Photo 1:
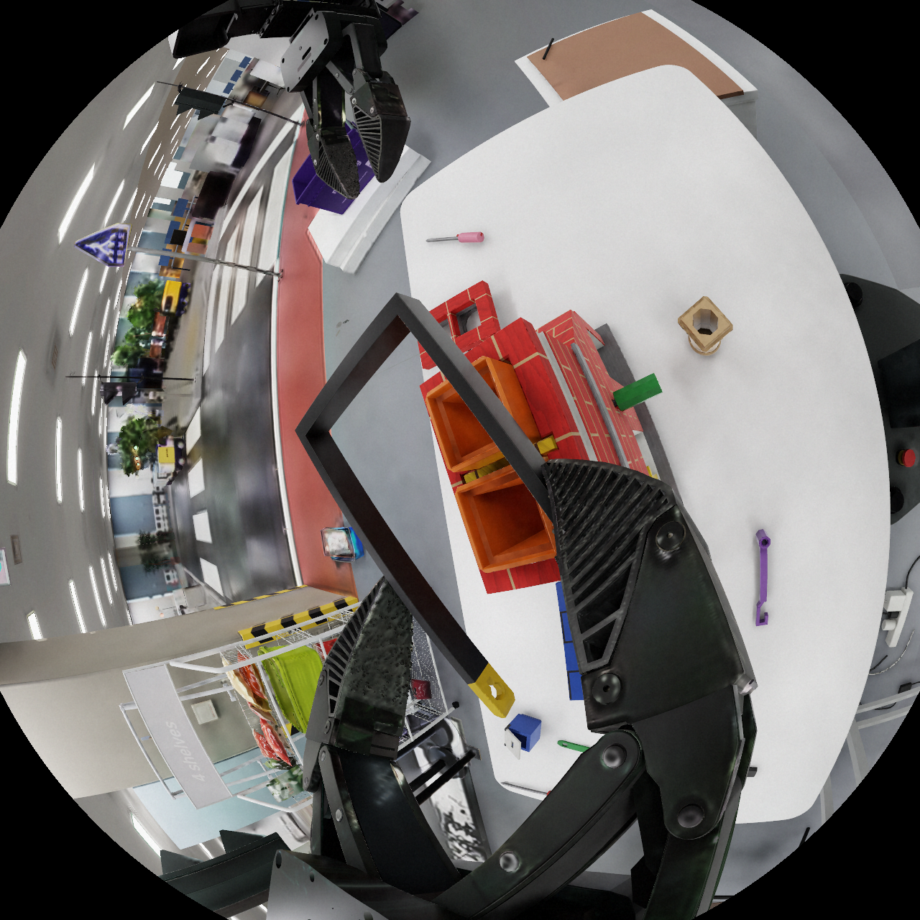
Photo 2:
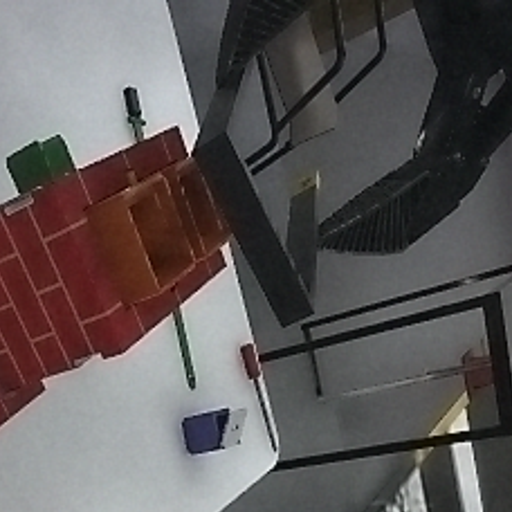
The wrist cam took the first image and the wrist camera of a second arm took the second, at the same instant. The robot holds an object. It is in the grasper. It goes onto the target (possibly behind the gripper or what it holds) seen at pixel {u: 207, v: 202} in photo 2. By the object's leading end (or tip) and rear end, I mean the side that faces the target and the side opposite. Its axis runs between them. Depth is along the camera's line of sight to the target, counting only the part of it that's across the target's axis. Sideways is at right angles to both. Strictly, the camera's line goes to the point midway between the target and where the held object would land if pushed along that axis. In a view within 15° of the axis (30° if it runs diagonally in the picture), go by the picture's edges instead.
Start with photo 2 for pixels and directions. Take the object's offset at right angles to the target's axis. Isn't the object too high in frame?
Yes
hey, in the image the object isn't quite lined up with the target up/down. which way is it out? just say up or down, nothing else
up
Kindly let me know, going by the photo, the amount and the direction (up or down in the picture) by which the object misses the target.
Up, 2.6 mm
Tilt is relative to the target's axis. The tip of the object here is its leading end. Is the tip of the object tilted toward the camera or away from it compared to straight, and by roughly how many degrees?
Toward the camera, 11°
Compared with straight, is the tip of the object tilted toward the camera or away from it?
The tip is tilted 11° toward the camera.
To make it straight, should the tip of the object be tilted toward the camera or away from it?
The tip should be tilted 11° away from the camera.
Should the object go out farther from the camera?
Yes
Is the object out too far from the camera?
No
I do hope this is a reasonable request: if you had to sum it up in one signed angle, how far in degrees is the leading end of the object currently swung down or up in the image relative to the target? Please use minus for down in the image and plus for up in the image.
-7°
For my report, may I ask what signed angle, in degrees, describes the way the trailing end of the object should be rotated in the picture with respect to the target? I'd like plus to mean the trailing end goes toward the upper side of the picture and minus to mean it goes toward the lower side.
-7°
